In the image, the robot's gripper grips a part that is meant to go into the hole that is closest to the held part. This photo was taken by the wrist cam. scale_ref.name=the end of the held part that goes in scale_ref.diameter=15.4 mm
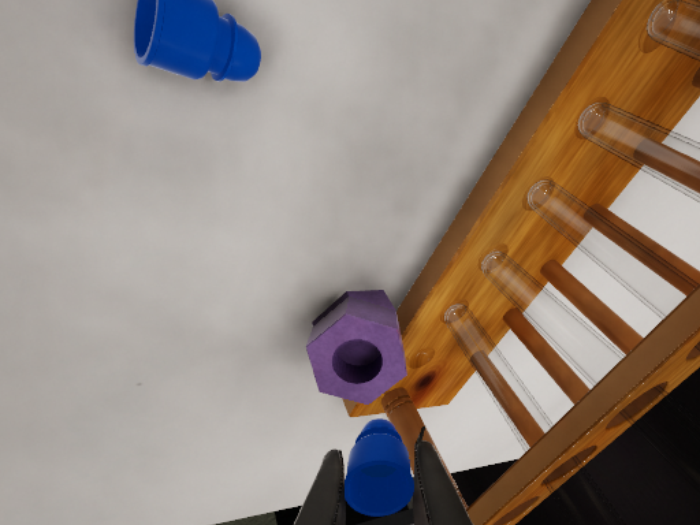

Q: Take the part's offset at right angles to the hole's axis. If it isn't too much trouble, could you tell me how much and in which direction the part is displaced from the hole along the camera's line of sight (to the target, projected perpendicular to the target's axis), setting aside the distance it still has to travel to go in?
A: 2.1 mm away from the camera

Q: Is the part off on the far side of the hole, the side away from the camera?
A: Yes

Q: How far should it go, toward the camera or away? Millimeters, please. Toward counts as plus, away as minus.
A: +2.1 mm

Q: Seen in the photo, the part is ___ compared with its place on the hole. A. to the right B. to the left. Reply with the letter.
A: A
